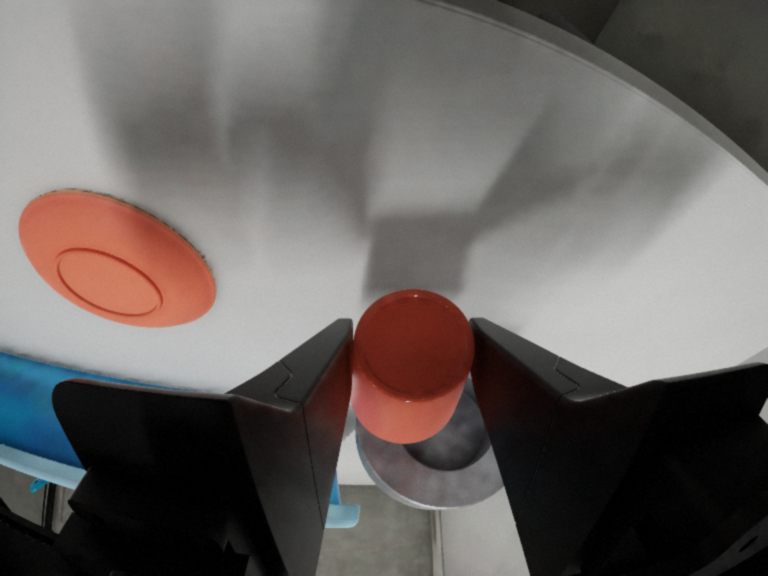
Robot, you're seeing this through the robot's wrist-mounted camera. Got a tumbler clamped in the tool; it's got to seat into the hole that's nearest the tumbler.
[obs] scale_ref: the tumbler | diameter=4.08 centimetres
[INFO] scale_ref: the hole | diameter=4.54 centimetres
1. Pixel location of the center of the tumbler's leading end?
(404, 390)
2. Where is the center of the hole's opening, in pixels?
(447, 419)
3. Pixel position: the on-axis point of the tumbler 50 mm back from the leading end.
(414, 346)
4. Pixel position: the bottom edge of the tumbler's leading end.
(404, 443)
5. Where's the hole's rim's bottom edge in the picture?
(449, 470)
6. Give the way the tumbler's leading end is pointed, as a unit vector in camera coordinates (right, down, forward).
[0.00, 0.47, 0.88]
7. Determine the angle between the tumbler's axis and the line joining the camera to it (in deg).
13°
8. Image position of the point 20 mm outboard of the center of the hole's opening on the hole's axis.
(459, 407)
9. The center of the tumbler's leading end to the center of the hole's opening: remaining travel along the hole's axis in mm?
23.5 mm
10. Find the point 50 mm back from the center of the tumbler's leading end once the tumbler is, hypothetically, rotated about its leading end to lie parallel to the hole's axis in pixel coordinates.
(429, 331)
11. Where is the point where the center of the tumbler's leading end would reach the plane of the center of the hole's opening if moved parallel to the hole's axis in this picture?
(396, 406)
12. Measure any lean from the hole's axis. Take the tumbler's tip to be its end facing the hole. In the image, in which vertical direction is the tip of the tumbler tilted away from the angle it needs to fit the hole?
Up
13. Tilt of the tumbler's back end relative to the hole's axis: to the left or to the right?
left
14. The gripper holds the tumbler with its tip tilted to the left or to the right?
The tip is tilted to the right.
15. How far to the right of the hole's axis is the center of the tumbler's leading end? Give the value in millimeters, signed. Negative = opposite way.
-22.0
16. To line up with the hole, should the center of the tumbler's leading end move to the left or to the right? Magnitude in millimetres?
right, 22.0 mm
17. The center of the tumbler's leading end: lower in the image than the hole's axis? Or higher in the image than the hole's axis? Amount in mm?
higher, 5.9 mm
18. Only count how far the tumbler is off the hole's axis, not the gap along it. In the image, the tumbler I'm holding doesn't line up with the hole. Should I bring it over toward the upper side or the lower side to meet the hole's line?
lower
